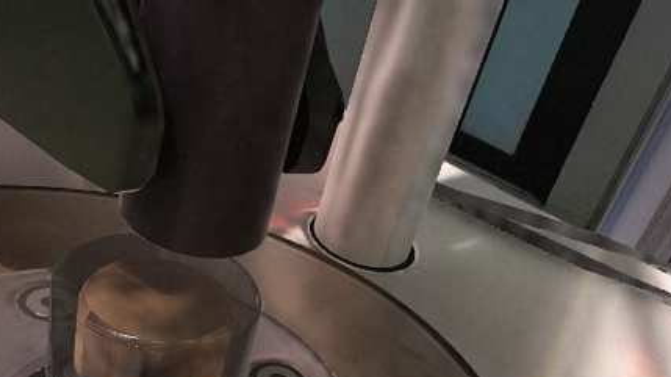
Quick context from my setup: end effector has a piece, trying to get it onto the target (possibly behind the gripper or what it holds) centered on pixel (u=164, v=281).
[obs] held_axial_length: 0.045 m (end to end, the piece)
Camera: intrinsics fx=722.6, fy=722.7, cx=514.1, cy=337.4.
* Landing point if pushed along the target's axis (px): [189, 256]
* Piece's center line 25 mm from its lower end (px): [228, 36]
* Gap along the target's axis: 5.8 mm
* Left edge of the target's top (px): [54, 263]
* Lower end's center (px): [195, 221]
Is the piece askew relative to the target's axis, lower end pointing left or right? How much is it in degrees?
0°
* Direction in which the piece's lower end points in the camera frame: [-0.39, 0.75, 0.54]
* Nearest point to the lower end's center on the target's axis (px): [170, 243]
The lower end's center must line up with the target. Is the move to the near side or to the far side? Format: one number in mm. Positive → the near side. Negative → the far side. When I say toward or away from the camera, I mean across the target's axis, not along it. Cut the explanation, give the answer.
+6.4
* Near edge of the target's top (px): [153, 342]
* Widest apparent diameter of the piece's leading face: 149 px
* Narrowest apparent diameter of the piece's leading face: 72 px
